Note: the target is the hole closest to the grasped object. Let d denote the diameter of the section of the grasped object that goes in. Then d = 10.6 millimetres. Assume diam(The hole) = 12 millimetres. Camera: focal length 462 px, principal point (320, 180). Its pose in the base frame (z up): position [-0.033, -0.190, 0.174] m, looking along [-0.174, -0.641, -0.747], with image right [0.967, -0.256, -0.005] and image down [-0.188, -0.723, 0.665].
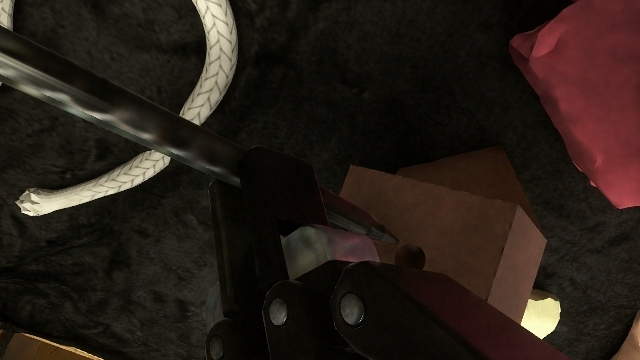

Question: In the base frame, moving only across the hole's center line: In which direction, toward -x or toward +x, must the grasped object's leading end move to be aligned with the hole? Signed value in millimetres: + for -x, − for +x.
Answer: 2
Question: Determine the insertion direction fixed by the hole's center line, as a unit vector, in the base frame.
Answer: [0.33, -0.86, -0.39]
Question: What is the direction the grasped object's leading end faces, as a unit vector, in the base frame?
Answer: [0.55, -0.82, -0.17]
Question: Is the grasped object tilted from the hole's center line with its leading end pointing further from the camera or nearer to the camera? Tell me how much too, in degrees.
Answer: Nearer, 18°
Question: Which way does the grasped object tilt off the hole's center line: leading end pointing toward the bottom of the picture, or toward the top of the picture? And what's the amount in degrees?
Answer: 0°
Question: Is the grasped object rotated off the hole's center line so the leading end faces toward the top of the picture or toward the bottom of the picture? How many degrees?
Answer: 0°
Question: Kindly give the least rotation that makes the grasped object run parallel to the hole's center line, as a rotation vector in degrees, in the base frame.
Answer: [10, 9, -12]
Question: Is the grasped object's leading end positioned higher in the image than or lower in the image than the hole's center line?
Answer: Higher
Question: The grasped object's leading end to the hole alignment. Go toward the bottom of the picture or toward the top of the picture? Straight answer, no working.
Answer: Down
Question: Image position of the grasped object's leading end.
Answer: (397, 242)
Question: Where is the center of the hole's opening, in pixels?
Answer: (409, 260)
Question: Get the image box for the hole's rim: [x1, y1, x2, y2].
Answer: [394, 243, 425, 276]
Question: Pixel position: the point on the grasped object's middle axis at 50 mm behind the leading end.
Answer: (281, 187)
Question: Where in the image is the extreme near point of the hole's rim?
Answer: (424, 266)
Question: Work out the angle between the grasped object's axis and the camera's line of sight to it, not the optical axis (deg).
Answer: 44°
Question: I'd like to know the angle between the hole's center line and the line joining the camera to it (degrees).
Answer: 24°
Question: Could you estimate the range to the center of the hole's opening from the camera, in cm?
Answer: 17.5 cm
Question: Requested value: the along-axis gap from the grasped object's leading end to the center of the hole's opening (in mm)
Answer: 16 mm
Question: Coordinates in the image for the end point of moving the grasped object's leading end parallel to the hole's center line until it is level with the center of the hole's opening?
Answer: (414, 250)
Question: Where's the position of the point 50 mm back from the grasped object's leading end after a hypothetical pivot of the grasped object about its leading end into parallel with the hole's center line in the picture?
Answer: (316, 203)
